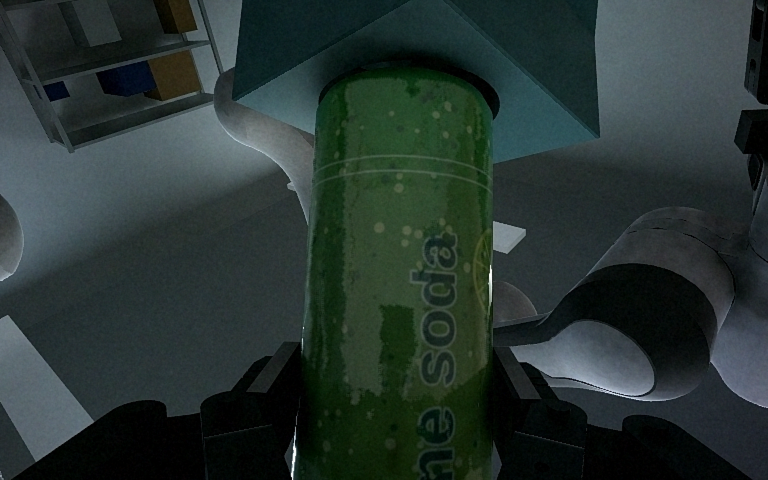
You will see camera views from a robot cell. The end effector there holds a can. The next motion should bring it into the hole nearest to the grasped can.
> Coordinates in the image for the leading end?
x=404, y=103
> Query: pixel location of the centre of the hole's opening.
x=408, y=111
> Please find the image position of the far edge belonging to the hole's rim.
x=406, y=146
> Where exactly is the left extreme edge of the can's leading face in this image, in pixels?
x=328, y=101
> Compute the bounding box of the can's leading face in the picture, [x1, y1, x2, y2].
[328, 62, 481, 133]
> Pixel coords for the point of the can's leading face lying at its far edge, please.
x=403, y=133
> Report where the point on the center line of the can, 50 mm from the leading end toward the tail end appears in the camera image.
x=399, y=255
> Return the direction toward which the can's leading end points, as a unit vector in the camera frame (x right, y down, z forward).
[0.04, -0.98, 0.18]
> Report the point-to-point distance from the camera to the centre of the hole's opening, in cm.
16.9 cm
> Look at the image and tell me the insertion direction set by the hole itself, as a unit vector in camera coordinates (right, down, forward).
[0.04, -0.98, 0.20]
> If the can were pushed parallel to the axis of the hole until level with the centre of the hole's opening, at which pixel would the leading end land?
x=404, y=100
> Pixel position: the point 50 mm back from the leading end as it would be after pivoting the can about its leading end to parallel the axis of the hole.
x=399, y=254
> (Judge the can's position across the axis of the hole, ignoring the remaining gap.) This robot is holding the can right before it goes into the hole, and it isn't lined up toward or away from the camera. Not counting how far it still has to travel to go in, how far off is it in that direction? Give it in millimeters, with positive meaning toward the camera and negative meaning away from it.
+7.6 mm
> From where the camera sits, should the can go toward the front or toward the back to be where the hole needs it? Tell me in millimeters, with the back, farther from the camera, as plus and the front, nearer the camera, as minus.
+7.6 mm
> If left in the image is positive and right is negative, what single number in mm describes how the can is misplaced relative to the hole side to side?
+1.3 mm
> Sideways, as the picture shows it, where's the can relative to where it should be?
Too far left
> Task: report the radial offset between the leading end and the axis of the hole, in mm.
7.7 mm
